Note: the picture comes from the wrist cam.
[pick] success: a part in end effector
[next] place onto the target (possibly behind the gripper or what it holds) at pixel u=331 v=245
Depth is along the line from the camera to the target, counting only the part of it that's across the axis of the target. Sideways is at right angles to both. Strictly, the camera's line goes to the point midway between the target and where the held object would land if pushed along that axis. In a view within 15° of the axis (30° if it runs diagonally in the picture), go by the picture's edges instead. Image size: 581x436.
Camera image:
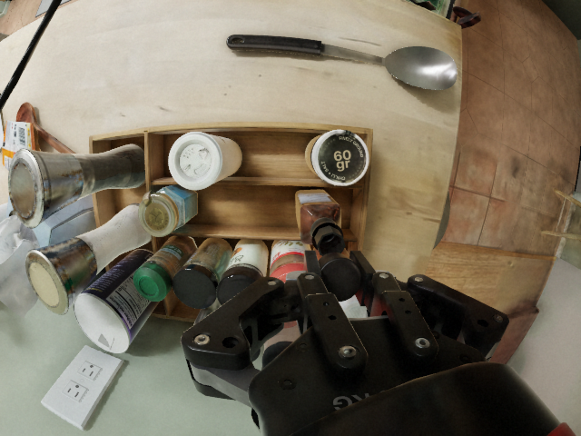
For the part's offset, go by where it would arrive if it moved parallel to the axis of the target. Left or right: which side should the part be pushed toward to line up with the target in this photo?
right
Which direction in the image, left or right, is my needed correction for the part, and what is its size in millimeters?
Right, 5.9 mm
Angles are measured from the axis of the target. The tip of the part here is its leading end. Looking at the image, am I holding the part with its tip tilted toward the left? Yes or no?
Yes
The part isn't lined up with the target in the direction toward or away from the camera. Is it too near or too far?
Too far
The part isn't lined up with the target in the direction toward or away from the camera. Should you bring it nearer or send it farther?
Nearer
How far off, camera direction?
5.8 mm too far from the camera.
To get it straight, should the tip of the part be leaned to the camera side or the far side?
Lean it 12° to the camera side.
